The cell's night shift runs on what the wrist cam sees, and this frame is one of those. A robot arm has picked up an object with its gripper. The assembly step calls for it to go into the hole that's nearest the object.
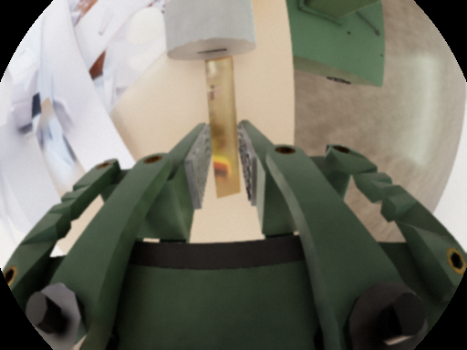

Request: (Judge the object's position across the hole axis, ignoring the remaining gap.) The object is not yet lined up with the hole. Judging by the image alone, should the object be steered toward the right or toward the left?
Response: Toward the left
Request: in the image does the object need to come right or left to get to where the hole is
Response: left
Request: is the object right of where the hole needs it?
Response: yes
